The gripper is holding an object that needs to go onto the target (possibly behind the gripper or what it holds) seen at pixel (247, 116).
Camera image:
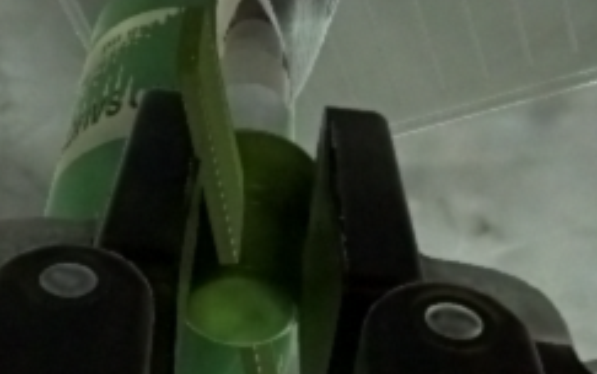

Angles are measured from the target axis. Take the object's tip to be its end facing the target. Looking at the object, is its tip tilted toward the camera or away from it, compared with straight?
toward
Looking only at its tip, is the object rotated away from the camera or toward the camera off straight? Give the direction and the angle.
Toward the camera, 5°
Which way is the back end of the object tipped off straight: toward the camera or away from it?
The back end is tipped away from the camera.
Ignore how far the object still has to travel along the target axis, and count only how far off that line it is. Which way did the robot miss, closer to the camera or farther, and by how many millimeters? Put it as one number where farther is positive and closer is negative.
+2 mm
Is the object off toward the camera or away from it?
away
